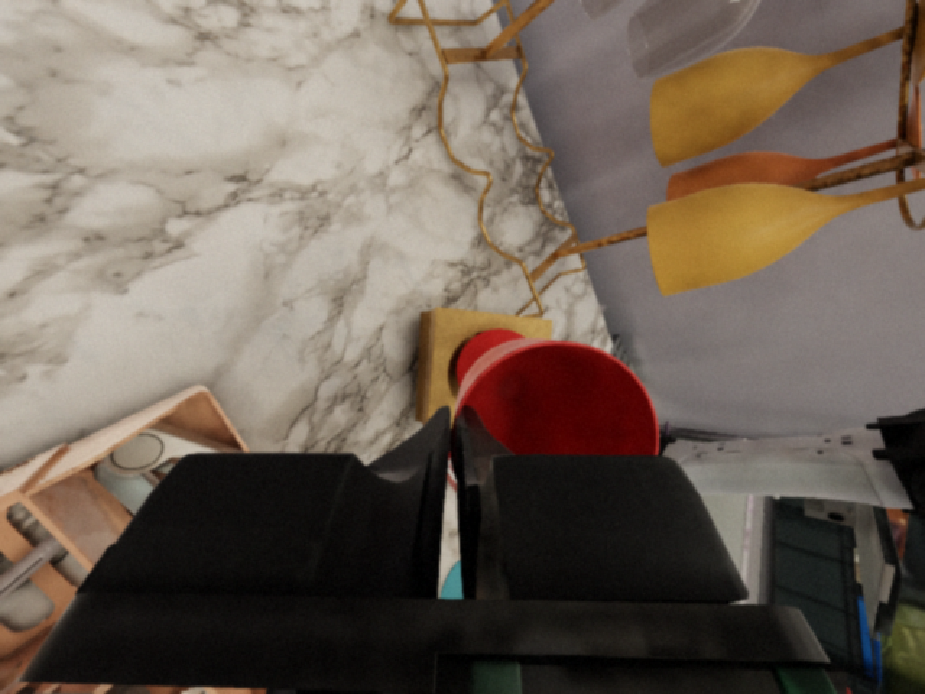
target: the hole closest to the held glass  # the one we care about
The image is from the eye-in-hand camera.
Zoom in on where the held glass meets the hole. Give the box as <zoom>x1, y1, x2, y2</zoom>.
<zoom>330, 150, 740, 560</zoom>
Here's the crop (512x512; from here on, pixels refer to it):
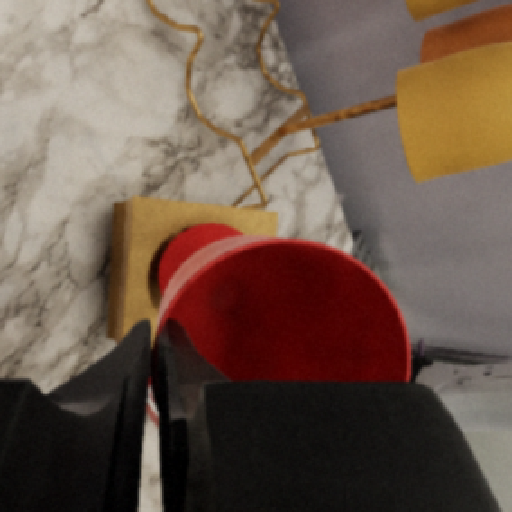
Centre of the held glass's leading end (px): (210, 275)
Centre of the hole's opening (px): (200, 279)
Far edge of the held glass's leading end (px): (260, 289)
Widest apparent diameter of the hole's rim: 108 px
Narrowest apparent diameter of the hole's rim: 102 px
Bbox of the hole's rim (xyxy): [147, 225, 250, 333]
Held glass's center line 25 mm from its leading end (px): (215, 282)
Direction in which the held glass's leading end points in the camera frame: [-0.03, -0.11, 0.99]
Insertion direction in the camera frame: [-0.23, -0.01, 0.97]
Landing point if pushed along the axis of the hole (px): (205, 274)
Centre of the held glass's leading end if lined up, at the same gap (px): (205, 281)
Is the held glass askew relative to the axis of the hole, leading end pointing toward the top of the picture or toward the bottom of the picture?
Up
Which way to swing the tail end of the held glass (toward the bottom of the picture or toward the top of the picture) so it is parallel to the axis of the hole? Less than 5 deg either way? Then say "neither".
Up
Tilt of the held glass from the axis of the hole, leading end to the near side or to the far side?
Far side
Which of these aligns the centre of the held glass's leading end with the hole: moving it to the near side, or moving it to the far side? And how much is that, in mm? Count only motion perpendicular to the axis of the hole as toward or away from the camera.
3 mm to the near side
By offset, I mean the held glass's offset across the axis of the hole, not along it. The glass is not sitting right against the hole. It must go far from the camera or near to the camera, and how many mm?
Near to the camera, by 3 mm.
